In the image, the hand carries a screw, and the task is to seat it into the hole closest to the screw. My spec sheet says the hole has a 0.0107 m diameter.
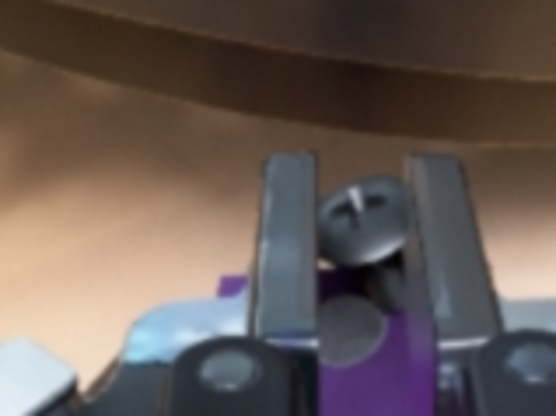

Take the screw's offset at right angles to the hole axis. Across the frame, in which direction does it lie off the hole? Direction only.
right
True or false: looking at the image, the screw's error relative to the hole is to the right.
True
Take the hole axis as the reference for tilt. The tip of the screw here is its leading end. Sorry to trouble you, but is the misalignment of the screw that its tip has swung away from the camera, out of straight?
No
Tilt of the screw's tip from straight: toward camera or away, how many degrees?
Toward, 7°
